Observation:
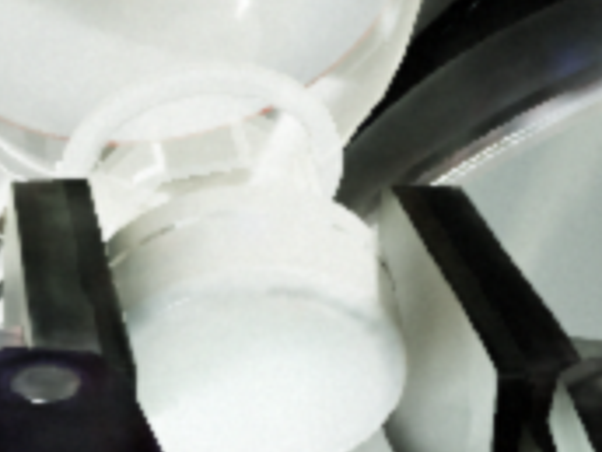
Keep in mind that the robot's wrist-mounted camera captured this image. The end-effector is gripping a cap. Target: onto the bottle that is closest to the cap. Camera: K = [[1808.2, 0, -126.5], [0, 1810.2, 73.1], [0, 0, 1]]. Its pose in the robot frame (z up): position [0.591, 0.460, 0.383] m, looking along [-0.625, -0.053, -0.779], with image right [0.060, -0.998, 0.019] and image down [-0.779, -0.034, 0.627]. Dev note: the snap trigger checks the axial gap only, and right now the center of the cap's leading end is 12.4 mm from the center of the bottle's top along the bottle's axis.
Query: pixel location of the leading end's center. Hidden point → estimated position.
(231, 295)
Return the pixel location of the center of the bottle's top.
(213, 243)
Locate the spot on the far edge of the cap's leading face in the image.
(254, 394)
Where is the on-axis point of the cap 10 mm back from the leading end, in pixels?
(248, 379)
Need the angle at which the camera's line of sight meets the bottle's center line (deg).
45
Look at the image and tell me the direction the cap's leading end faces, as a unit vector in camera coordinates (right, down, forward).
[0.01, -0.63, 0.77]
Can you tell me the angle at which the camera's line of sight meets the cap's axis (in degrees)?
47
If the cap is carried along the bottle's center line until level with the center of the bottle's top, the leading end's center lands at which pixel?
(208, 202)
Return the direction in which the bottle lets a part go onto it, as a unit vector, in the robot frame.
[0.00, 0.00, -1.00]
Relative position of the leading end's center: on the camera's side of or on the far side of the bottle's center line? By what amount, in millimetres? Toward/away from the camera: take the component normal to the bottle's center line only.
5.5 mm to the camera's side
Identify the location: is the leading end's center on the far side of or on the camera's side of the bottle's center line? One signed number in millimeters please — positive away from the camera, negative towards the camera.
-5.5
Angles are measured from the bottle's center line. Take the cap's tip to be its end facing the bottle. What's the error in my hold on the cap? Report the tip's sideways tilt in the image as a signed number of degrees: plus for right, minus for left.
2°
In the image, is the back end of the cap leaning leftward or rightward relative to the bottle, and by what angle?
Leftward, 2°
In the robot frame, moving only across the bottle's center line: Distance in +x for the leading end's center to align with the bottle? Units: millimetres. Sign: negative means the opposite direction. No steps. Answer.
-5.4
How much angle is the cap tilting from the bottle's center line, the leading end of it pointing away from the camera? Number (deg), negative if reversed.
0
